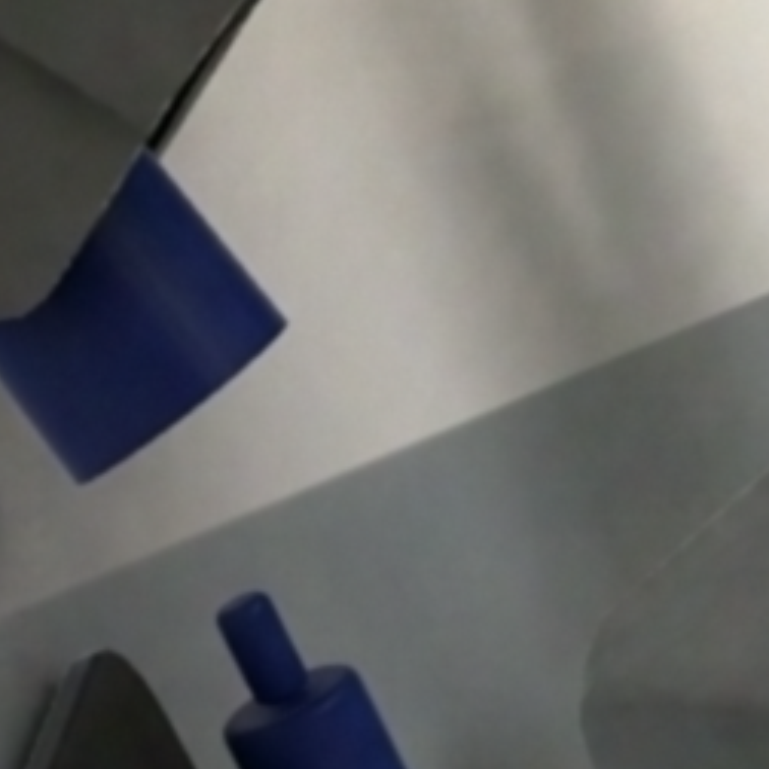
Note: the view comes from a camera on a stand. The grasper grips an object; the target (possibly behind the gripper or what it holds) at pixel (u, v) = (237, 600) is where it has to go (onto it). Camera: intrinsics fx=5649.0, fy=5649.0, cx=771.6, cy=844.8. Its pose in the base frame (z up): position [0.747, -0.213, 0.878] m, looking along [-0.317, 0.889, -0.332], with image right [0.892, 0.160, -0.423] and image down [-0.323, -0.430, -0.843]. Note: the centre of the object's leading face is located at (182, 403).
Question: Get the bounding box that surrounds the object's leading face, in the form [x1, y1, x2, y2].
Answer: [76, 321, 287, 485]

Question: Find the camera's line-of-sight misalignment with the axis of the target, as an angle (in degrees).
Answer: 75

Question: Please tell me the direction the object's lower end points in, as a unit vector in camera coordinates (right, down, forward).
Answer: [0.59, 0.77, 0.21]

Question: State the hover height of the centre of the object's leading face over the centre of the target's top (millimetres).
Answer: 15

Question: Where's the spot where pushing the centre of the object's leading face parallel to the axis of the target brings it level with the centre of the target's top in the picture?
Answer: (280, 590)

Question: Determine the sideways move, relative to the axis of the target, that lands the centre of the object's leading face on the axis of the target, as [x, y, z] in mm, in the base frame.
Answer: [-4.0, 1.6, 0.0]

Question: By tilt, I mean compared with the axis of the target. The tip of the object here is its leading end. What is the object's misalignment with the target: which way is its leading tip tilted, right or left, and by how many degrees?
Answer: Right, 10 degrees

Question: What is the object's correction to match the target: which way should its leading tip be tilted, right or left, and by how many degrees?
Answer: Left, 10 degrees

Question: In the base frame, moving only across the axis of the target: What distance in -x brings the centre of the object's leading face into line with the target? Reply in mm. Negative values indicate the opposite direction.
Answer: 4

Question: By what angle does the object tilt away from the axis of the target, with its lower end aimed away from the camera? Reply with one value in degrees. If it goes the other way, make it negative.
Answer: -7

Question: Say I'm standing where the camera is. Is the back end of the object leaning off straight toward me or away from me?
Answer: Away

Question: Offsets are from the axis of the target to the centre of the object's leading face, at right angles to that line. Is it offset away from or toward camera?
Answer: Toward

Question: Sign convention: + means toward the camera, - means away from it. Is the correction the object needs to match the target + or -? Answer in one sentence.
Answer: The correction is -.

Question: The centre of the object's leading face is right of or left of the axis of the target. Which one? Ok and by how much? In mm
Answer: 3 mm right

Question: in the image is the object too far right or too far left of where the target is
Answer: too far right

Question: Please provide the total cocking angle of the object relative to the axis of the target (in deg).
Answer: 13
